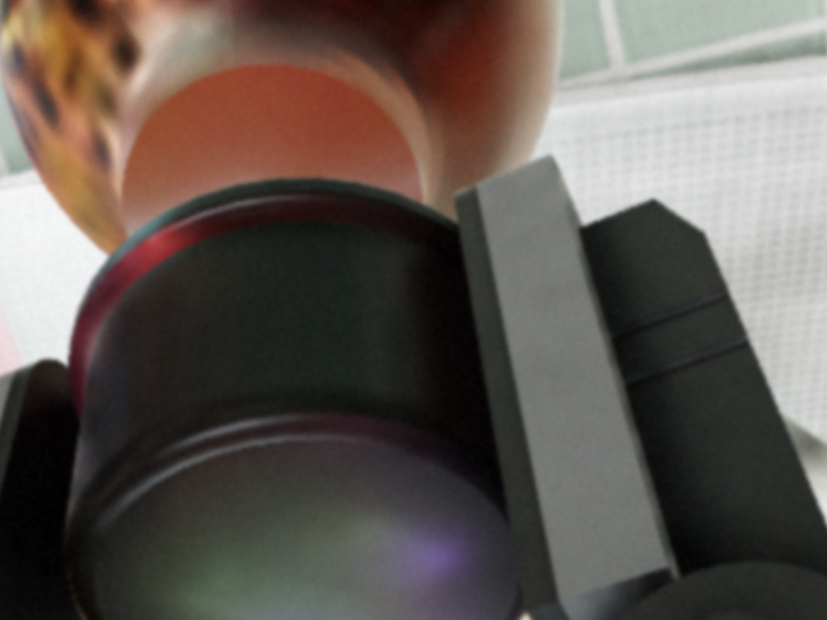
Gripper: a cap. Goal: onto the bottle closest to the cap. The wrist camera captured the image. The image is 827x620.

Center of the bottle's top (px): (272, 209)
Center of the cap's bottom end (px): (301, 367)
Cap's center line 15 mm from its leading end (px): (306, 518)
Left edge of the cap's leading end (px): (70, 365)
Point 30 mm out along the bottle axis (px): (262, 412)
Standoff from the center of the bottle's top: 2.20 cm
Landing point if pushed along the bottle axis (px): (302, 227)
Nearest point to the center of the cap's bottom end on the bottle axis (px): (265, 348)
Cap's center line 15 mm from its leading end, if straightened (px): (299, 497)
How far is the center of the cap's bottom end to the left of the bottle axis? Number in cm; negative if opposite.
-0.26
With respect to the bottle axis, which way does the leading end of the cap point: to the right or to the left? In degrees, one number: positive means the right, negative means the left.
-2
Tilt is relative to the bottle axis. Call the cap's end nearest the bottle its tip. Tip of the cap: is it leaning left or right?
Left.
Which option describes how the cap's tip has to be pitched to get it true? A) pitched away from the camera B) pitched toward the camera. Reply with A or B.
A
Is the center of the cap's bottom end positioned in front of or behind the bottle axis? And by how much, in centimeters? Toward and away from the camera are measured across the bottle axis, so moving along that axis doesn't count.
0.16 cm behind
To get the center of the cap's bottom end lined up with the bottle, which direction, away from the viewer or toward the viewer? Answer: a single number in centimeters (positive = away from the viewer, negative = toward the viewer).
-0.16
